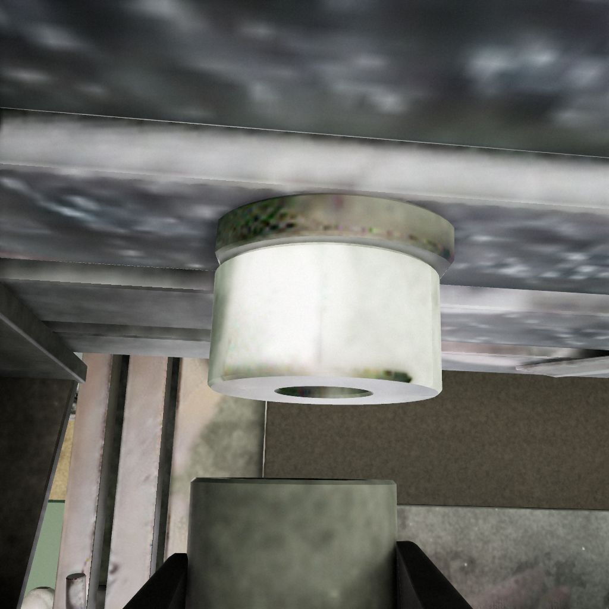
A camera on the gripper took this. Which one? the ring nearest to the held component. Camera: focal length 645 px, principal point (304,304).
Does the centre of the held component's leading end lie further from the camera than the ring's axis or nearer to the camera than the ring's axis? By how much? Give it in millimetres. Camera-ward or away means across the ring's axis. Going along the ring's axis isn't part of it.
0 mm
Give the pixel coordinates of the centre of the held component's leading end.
(293,478)
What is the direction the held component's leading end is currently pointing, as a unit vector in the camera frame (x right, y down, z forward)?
[0.01, -0.97, 0.25]
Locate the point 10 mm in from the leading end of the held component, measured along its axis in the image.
(292,542)
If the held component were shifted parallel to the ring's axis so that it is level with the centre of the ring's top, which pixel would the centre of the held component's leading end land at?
(296,391)
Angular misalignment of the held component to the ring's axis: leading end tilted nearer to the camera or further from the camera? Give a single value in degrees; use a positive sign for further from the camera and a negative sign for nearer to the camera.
0
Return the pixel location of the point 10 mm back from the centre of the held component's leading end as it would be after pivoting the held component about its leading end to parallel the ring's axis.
(291,541)
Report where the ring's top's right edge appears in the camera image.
(440,396)
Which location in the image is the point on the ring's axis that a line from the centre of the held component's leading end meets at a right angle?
(321,479)
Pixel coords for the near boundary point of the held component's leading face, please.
(291,480)
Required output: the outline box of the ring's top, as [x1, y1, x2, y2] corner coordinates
[207, 375, 441, 405]
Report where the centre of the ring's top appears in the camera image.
(323,392)
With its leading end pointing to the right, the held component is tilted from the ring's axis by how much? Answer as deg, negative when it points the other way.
-1
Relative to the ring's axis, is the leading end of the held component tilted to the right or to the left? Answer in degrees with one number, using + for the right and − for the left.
-1
